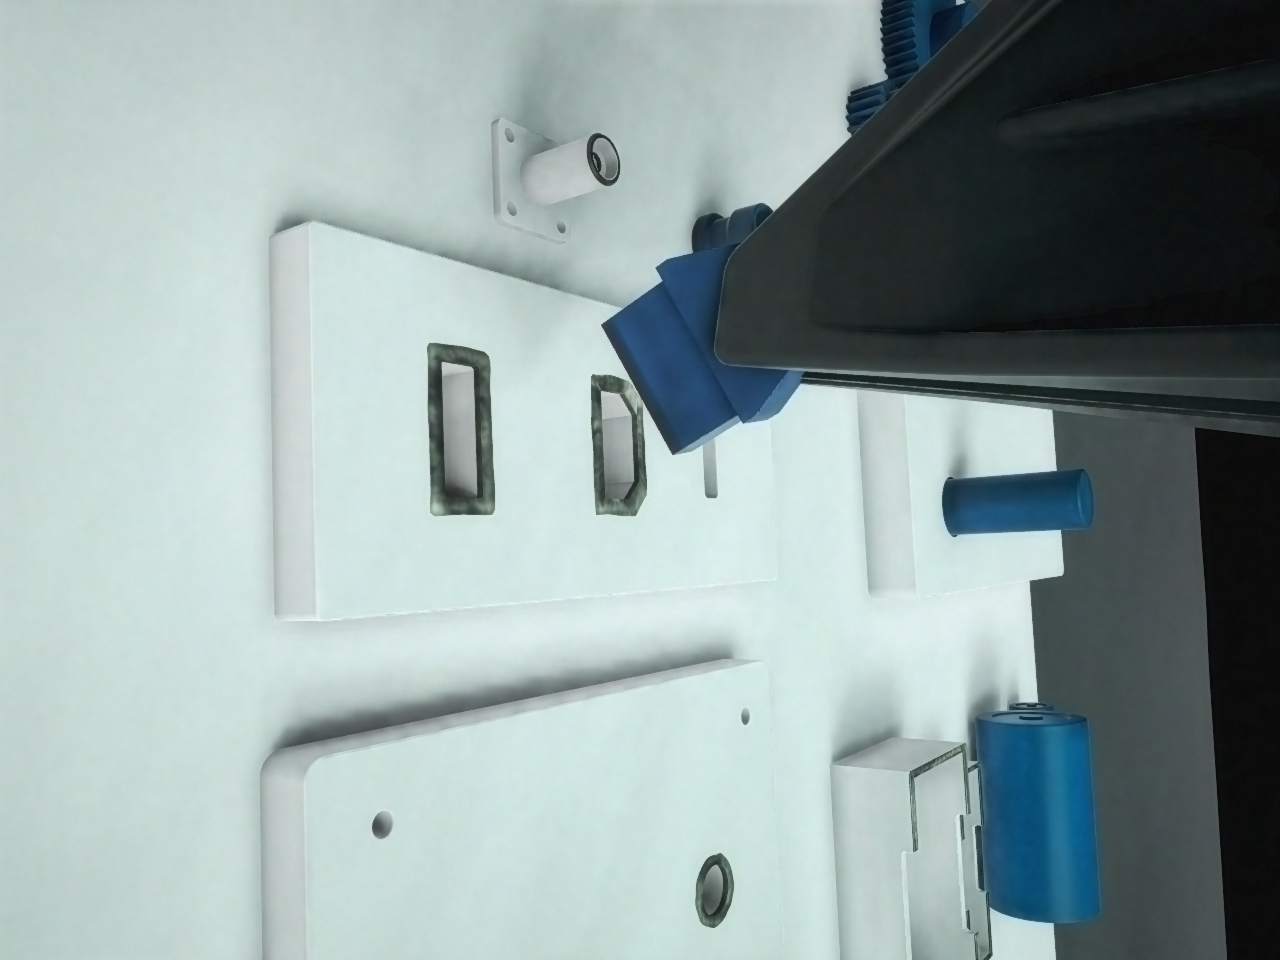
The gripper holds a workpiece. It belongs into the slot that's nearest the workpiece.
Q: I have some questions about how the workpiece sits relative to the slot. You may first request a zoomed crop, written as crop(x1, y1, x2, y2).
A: crop(330, 260, 730, 660)
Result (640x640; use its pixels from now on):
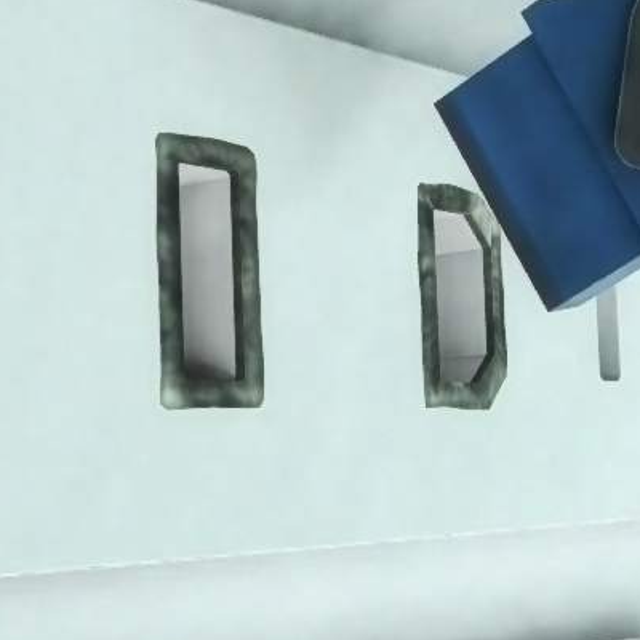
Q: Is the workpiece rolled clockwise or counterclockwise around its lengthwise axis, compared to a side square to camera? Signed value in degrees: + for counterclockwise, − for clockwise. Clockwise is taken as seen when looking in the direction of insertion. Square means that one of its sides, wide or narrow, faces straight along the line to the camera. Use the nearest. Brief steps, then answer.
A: Across its leading end, its midline runs from [451, 104] to [564, 309]
Square to the camera, that would run from [441, 106] to [572, 305]
So it's rolled about 12° clockwise
Answer: -12
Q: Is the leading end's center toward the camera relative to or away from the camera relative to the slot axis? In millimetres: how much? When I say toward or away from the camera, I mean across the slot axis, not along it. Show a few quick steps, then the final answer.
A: Leading end at [507, 206], slot at [212, 272]
Gap along the axis ≈ 32.6 mm
Pushed straight in, it lands at [207, 254]
Its miss has a component of 1.5 px toward the camera
Scale that way ≈ 8.1 px/mm
Offset = 1.5 / 8.1 = 0.2 mm
Answer: 0.2 mm toward
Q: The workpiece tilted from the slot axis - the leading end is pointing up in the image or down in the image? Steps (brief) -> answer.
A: Leading end at [507, 206]
10 mm back along its center line: [612, 137]
If it were straight, that would be at [618, 188]
The difference has a component of 52.5 px up in the image
At about 13.62 px/mm, that's 52.5 / 13.62 = 3.9 mm
Its rear end leans asin(3.9 / 10) = 23° that way, so its leading end points down in the image
Answer: Down
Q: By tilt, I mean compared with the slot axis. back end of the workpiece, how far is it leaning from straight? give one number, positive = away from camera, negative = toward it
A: +11°
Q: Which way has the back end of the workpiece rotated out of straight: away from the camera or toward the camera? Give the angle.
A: Away from the camera, 11°
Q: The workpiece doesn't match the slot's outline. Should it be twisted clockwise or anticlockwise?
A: clockwise
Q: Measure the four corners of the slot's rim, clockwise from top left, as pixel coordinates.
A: [177, 158], [239, 169], [245, 382], [183, 380]
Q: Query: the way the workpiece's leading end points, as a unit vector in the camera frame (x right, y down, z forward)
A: [-0.78, 0.48, 0.41]
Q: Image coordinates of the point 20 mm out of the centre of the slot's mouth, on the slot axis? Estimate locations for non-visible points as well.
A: [386, 245]
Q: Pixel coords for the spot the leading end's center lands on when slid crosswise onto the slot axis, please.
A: [511, 227]
